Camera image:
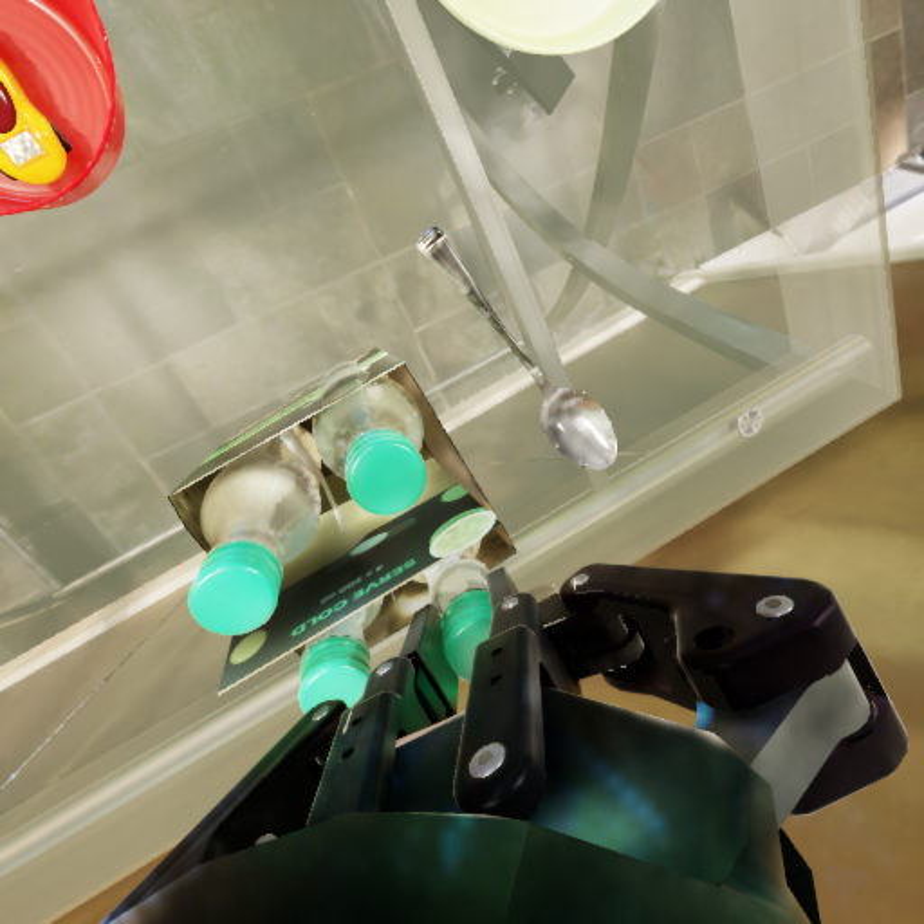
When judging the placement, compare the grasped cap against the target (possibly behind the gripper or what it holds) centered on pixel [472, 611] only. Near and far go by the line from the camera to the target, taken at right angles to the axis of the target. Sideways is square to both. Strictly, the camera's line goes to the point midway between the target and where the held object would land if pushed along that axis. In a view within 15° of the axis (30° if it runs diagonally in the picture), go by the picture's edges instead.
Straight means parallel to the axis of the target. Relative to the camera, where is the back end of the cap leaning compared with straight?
Toward the camera
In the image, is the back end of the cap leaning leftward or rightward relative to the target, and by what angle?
Leftward, 9°
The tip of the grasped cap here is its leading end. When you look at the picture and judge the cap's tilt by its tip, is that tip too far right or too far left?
The tip is too far right.
